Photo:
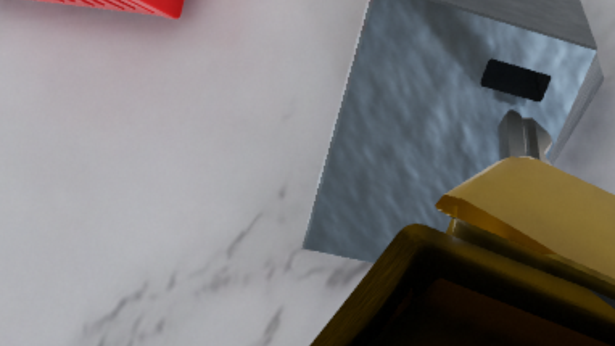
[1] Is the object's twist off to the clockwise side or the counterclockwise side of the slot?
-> clockwise
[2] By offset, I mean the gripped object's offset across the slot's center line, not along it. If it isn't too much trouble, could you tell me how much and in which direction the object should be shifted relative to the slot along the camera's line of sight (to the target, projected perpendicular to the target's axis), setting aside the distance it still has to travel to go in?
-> 3.6 mm toward the camera
